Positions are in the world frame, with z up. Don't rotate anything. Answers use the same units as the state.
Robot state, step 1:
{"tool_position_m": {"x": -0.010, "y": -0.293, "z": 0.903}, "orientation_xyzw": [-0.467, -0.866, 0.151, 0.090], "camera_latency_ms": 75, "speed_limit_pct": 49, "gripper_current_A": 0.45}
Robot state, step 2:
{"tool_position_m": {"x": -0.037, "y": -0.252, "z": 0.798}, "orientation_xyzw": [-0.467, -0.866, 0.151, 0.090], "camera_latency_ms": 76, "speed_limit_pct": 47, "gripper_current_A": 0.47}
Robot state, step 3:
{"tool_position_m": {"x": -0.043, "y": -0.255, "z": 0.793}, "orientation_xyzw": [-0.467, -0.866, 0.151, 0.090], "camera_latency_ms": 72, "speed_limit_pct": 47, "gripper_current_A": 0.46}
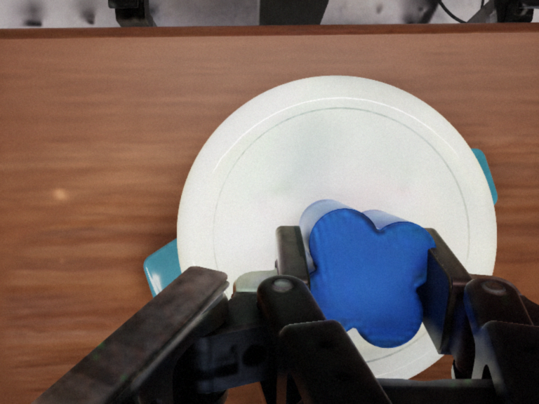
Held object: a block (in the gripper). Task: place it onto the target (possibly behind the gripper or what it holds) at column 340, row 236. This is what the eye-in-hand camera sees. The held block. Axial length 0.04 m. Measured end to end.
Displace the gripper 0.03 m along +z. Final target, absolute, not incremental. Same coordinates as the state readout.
{"x": -0.043, "y": -0.255, "z": 0.823}
